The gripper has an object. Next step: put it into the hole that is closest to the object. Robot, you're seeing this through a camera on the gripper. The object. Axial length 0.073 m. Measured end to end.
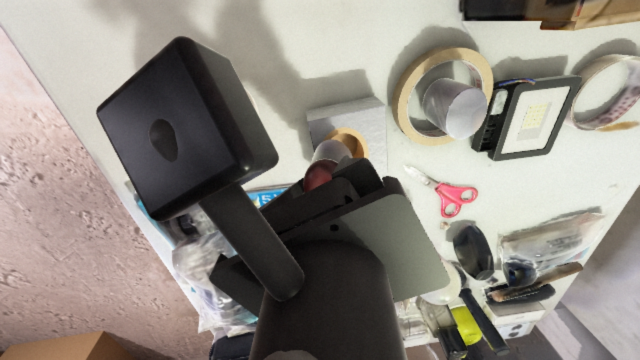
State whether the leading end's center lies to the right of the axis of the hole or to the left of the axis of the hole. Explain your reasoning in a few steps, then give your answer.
Leading end at x=333, y=164, hole at x=344, y=156
Gap along the axis ≈ 15.4 mm
Pushed straight in, it lands at x=331, y=157
Its miss has a component of 12.5 px to the left
Scale that way ≈ 0.96 px/mm
Offset = 12.5 / 0.96 = 13.0 mm
Final answer: Left

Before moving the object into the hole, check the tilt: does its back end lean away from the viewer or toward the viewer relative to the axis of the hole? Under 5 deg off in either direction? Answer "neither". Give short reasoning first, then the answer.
Leading end at x=333, y=164
30 mm back along its center line: x=330, y=174
If it were straight, that would be at x=338, y=180
The difference has a component of 7.1 px toward the viewer
At about 0.96 px/mm, that's 7.1 / 0.96 = 7.4 mm
Its back end leans asin(7.4 / 30) = 14° that way, so its leading end points away from the viewer
Final answer: Toward

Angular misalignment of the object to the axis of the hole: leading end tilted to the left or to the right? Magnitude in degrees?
Right, 8 deg
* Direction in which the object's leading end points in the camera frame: [0.12, -0.36, 0.93]
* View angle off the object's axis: 18 deg
